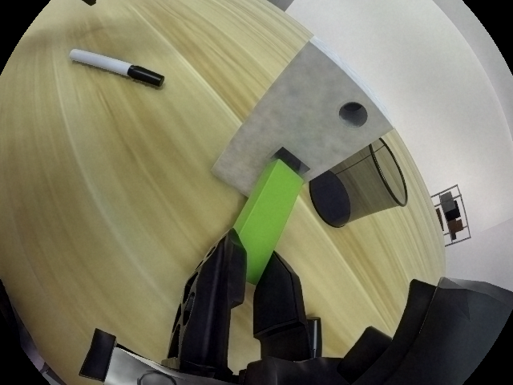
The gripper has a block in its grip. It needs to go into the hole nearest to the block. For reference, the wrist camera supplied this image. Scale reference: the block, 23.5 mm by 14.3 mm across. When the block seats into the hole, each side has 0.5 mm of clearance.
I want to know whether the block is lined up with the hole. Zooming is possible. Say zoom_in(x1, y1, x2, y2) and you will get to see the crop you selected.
zoom_in(230, 100, 390, 260)
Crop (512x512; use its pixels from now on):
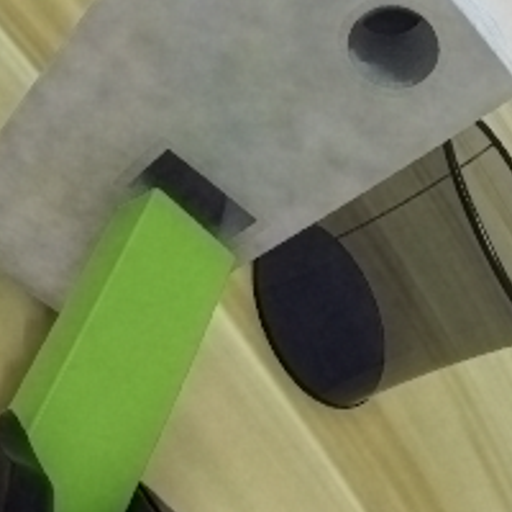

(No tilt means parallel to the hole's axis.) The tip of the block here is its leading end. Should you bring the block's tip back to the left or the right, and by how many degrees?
The left, 5°

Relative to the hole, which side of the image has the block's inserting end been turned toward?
Right

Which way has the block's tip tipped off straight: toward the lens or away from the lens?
Toward the lens, by 9°.

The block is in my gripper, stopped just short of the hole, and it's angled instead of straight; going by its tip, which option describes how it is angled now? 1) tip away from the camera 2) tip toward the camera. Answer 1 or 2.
2

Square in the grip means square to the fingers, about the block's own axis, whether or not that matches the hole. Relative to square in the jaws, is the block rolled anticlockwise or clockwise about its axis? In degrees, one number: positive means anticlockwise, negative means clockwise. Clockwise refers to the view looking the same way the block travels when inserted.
-2

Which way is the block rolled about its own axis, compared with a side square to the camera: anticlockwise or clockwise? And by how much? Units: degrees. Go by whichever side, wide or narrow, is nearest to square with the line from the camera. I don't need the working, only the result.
27° clockwise

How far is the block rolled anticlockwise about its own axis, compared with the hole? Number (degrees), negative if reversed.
-6

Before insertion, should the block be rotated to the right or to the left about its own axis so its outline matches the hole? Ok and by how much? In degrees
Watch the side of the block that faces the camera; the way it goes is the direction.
6° left

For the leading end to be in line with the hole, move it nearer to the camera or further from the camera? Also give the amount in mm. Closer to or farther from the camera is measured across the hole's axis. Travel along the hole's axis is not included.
4.7 mm nearer

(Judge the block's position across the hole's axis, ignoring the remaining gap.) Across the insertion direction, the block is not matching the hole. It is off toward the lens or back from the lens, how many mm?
Back from the lens, 4.7 mm.
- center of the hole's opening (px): (191, 202)
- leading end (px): (177, 230)
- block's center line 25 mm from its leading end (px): (129, 330)
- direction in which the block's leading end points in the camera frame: [0.43, -0.81, 0.40]
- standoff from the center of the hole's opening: 4.5 mm
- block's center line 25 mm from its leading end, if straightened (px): (143, 325)
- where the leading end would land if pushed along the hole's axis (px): (182, 216)
